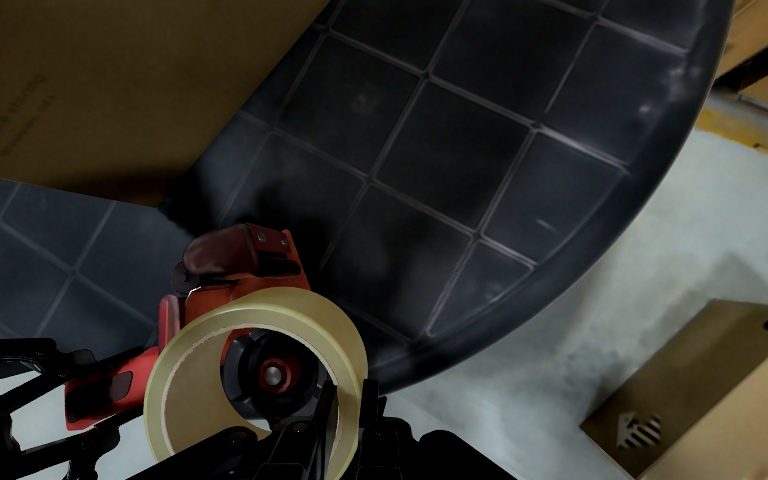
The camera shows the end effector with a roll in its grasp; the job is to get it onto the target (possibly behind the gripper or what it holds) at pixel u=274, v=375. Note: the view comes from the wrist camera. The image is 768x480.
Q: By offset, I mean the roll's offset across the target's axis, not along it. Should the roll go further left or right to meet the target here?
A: left

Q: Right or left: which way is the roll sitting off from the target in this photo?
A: right

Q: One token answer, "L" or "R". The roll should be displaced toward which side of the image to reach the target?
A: L

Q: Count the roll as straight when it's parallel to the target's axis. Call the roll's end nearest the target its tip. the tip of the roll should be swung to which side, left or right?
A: right

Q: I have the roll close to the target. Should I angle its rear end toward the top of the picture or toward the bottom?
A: Top

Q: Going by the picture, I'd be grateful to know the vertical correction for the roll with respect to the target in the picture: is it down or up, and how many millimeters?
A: Down, 8 mm

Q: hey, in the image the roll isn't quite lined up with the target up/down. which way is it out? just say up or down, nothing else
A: up
